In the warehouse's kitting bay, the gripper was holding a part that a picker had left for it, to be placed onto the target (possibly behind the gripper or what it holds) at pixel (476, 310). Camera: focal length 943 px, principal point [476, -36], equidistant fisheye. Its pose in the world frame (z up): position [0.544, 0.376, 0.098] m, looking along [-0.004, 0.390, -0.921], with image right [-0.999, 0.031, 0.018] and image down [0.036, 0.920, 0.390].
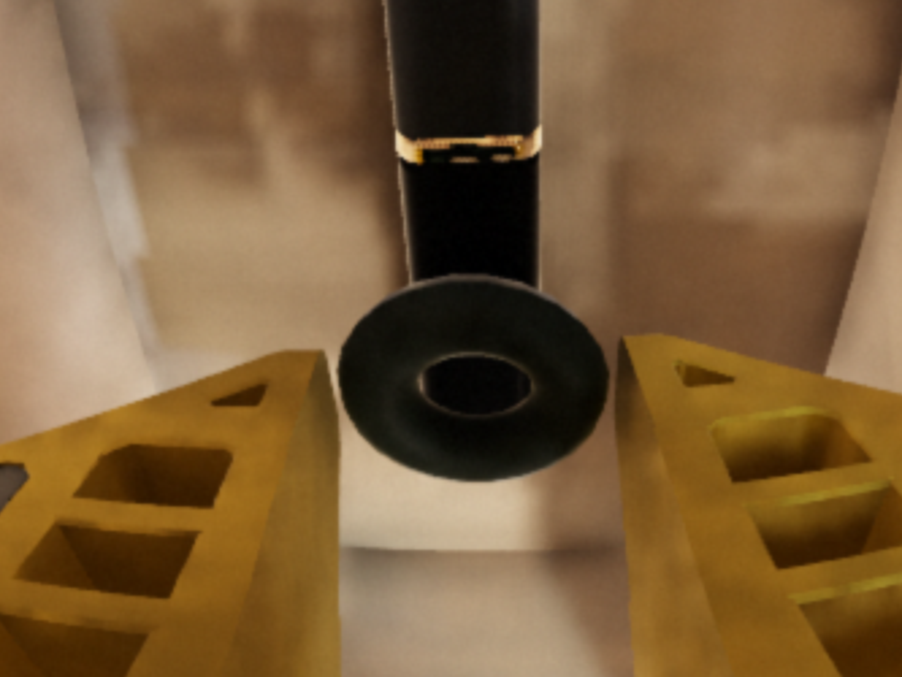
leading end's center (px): [473, 364]

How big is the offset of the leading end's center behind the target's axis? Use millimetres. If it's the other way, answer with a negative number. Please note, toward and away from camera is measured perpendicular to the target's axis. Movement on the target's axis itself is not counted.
-3.3

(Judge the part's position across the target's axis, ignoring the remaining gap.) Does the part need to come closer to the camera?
No.
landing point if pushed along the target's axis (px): [472, 289]
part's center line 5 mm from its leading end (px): [474, 399]

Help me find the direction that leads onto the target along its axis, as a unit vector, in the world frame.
[0.00, 0.00, -1.00]

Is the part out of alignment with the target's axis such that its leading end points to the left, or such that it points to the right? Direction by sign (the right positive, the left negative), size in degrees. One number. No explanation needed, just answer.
0

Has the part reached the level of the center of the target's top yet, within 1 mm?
no

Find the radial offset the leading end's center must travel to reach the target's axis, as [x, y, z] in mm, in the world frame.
[-0.3, 3.3, 0.0]

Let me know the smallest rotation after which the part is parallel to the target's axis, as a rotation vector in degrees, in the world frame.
[-2, 0, 0]

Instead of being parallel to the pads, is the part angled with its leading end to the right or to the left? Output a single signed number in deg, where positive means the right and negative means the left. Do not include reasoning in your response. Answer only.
0
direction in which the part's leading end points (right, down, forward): [-0.02, -0.36, 0.93]

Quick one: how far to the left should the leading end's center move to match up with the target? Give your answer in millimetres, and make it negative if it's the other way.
-0.4

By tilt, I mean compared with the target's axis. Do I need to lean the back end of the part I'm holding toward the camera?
No.

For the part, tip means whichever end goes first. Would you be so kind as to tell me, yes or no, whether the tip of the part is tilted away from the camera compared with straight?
Yes
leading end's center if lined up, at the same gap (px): [477, 385]
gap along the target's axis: 11.4 mm

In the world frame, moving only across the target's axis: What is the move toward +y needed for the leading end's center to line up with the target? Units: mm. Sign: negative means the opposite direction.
3.3
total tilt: 2°
